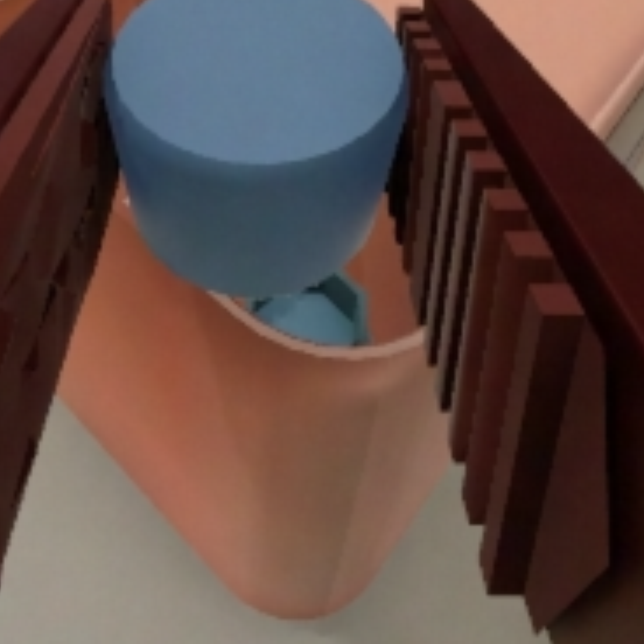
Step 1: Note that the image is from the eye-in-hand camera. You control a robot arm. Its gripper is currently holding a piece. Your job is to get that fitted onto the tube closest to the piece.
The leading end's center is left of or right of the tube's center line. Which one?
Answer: left

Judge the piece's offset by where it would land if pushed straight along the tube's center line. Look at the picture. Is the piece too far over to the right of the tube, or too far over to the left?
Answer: left

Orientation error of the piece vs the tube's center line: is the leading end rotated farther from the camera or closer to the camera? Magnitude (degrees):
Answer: farther, 1.2 degrees

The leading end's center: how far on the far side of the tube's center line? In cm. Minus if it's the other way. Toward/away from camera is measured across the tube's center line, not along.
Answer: -1.35
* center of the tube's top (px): (306, 311)
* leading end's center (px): (254, 195)
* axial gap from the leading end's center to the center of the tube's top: 4.37 cm
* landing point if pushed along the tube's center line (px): (242, 391)
